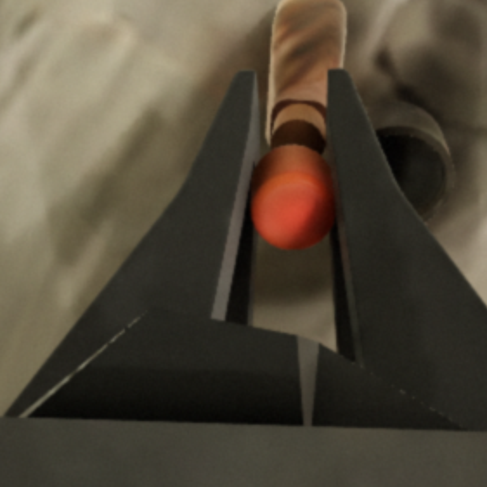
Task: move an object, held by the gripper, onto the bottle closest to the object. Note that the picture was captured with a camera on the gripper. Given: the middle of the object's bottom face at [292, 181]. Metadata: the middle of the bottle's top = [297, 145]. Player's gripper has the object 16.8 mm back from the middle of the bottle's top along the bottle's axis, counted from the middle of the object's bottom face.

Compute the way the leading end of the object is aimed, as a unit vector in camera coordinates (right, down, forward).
[0.09, -0.32, 0.94]
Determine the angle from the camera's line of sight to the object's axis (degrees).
20
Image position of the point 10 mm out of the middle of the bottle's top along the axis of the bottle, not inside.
[294, 165]
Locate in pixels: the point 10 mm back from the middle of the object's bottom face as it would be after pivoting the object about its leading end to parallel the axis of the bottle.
[289, 207]
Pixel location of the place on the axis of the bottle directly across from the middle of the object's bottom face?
[292, 181]
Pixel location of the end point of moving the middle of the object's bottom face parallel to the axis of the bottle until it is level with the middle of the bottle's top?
[296, 145]
